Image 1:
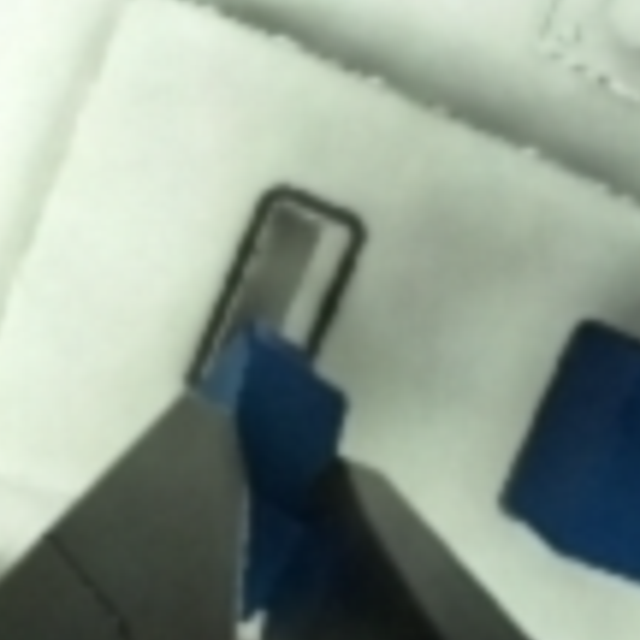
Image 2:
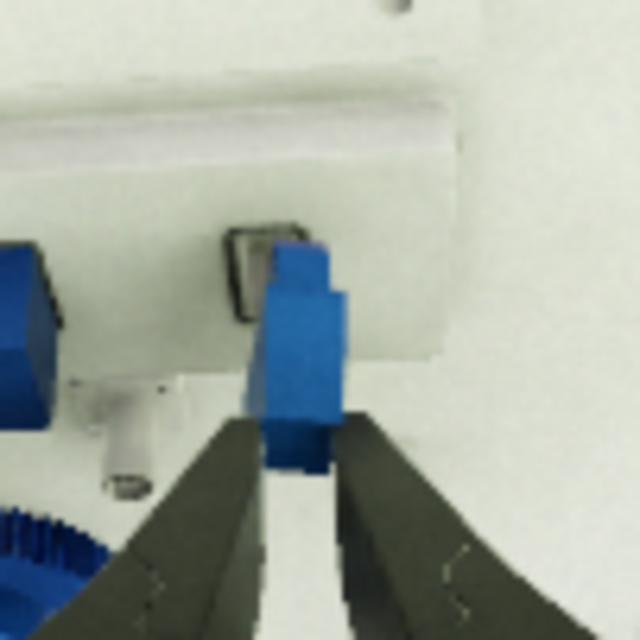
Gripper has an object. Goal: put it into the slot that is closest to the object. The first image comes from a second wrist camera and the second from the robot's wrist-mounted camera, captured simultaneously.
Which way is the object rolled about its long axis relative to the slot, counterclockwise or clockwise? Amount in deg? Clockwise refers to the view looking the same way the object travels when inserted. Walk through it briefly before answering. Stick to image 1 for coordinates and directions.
Across its leading end, its midline runs from [192, 391] to [252, 429]
Matched to the slot, that would run from [189, 397] to [256, 422]
So it's rolled about 12° clockwise
Answer: 12° clockwise
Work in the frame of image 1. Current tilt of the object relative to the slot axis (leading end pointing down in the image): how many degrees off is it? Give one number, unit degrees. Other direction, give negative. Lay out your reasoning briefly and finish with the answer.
Leading end at [222, 410]
10 mm back along its center line: [226, 458]
If it were straight, that would be at [236, 437]
The difference has a component of 21.4 px down in the image
At about 11.42 px/mm, that's 21.4 / 11.42 = 1.9 mm
Its back end leans asin(1.9 / 10) = 11° that way, so its leading end points up in the image
Answer: -11
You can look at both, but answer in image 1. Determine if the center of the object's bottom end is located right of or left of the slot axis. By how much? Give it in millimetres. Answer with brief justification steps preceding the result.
Leading end at [222, 410], slot at [275, 308]
Gap along the axis ≈ 9.6 mm
Pushed straight in, it lands at [211, 388]
Its miss has a component of 64.9 px left
Scale that way ≈ 10.07 px/mm
Offset = 64.9 / 10.07 = 6.4 mm
Answer: 6.4 mm left
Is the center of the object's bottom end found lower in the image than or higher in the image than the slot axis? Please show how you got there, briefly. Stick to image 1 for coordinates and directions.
Leading end at [222, 410], slot at [275, 308]
Gap along the axis ≈ 9.6 mm
Pushed straight in, it lands at [211, 388]
Its miss has a component of 77.2 px down in the image
Scale that way ≈ 9.98 px/mm
Offset = 77.2 / 9.98 = 7.7 mm
Answer: lower
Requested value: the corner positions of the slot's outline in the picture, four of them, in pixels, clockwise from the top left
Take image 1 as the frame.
[278, 202], [348, 231], [272, 412], [202, 386]
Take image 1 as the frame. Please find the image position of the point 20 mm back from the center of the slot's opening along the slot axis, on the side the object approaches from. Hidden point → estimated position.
[312, 344]
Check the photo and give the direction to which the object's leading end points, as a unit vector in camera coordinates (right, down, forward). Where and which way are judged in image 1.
[-0.10, -0.42, 0.90]
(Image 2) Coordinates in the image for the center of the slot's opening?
[270, 276]
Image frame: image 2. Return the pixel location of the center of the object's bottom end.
[290, 294]
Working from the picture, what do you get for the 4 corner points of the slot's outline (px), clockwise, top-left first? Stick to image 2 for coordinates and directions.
[236, 236], [294, 232], [301, 314], [247, 318]
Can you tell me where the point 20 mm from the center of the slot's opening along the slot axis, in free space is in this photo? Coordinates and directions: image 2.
[274, 403]
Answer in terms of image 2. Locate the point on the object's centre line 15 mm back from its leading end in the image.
[294, 379]
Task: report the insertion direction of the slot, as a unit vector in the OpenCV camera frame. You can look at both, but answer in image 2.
[-0.01, -0.71, 0.71]
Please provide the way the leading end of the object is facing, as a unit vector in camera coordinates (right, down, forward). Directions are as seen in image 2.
[0.00, -0.54, 0.84]
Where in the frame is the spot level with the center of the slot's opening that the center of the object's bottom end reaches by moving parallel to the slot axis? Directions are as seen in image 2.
[287, 233]
